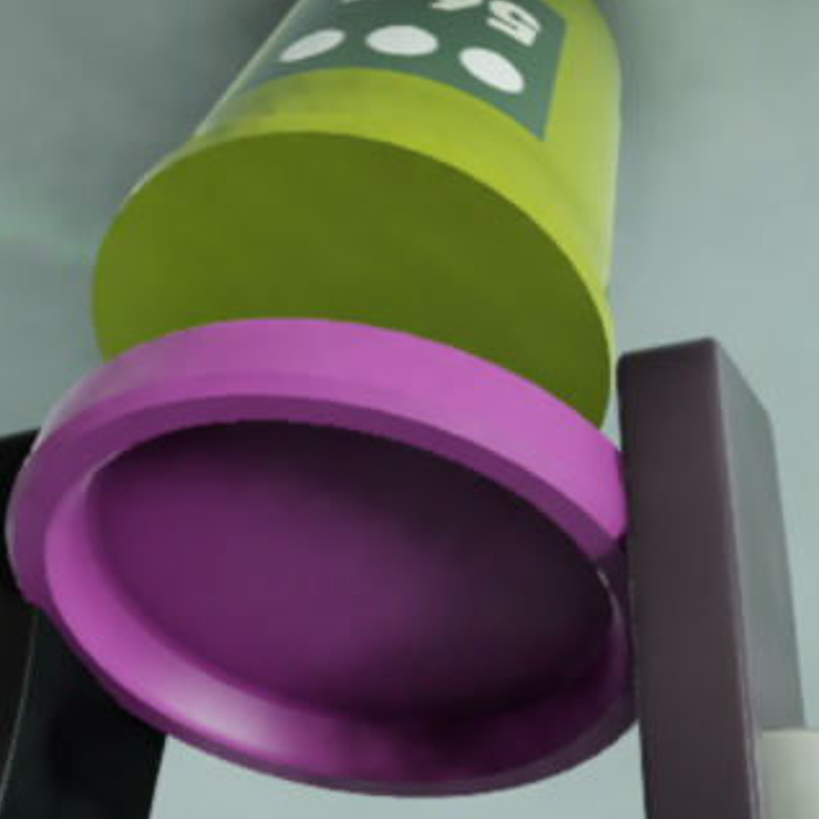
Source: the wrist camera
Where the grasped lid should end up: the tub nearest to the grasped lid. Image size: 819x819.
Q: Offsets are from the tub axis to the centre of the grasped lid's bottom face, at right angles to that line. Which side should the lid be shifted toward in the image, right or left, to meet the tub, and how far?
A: Left, 5 mm
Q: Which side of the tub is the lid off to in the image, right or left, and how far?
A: Right, 5 mm
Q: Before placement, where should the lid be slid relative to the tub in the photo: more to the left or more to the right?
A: It should be slid more to the left.
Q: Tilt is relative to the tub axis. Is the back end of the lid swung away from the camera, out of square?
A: Yes
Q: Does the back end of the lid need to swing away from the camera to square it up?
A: No
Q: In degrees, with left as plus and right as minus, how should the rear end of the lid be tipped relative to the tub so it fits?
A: +2°
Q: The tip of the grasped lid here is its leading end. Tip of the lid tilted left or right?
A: Left
